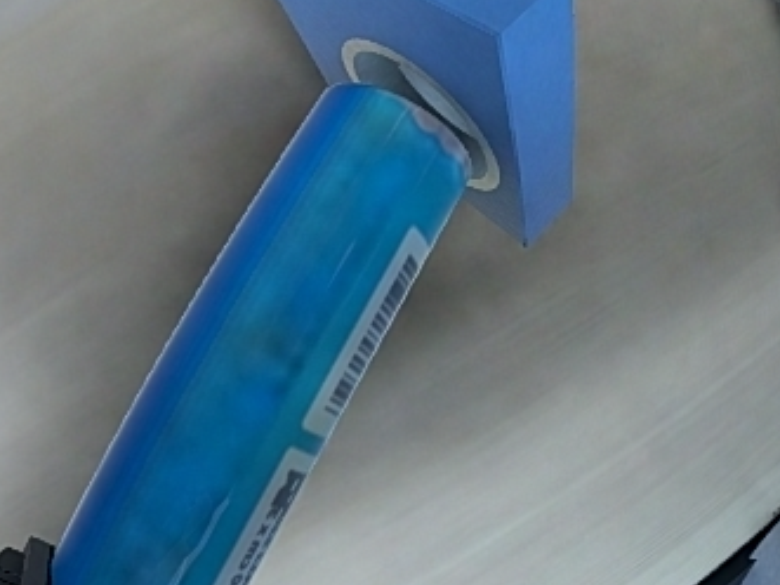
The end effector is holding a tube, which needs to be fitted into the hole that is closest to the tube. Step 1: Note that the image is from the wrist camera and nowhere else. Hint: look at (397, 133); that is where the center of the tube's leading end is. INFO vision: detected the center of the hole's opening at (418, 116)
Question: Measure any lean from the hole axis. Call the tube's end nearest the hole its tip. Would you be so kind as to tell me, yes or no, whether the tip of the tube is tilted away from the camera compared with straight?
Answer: Yes
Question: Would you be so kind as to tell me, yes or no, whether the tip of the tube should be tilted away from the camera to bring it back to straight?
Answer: No
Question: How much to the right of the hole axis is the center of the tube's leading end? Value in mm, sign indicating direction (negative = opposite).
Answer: -0.7
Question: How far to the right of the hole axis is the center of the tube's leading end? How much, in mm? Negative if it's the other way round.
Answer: -0.7
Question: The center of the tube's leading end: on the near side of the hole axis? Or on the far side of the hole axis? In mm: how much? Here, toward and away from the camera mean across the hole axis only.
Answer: 1.0 mm to the near side
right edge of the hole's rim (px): (481, 178)
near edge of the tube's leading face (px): (422, 104)
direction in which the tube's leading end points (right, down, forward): [0.49, -0.87, -0.02]
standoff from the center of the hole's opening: 7.6 mm
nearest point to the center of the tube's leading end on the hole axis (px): (399, 136)
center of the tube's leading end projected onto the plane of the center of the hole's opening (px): (417, 113)
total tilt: 15°
